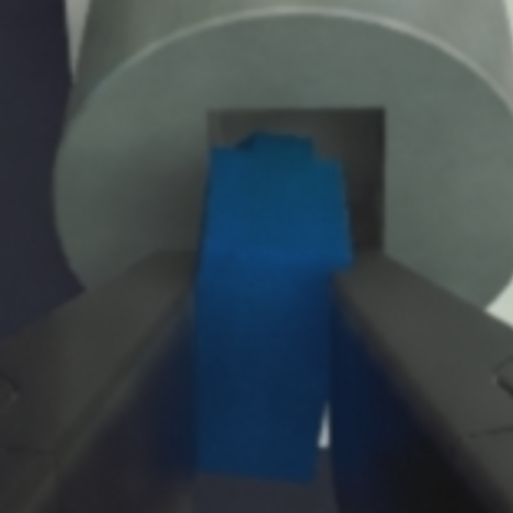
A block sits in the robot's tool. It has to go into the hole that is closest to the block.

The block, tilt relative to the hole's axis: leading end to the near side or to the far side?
Far side

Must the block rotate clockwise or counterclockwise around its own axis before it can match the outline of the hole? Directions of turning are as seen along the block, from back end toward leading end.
Counterclockwise

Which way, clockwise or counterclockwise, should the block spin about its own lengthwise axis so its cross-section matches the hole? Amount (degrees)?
Counterclockwise, 9.9°

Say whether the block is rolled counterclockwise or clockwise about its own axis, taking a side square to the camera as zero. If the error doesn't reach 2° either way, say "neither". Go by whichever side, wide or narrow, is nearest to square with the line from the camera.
Clockwise

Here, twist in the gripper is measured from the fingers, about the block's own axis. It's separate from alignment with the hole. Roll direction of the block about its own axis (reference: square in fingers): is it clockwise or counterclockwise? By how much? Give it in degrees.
Clockwise, 9.3°

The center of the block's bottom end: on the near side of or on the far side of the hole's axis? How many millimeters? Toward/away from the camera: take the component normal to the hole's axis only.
Near side, 2.5 mm

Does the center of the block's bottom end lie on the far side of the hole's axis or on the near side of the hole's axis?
Near side

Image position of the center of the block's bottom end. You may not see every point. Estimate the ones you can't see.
(261, 210)

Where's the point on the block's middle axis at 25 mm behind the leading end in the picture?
(260, 357)

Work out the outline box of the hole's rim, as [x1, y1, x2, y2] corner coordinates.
[206, 106, 387, 307]

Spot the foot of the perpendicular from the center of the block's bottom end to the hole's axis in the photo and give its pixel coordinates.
(298, 230)

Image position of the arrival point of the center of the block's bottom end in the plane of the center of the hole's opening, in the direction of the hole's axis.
(261, 192)
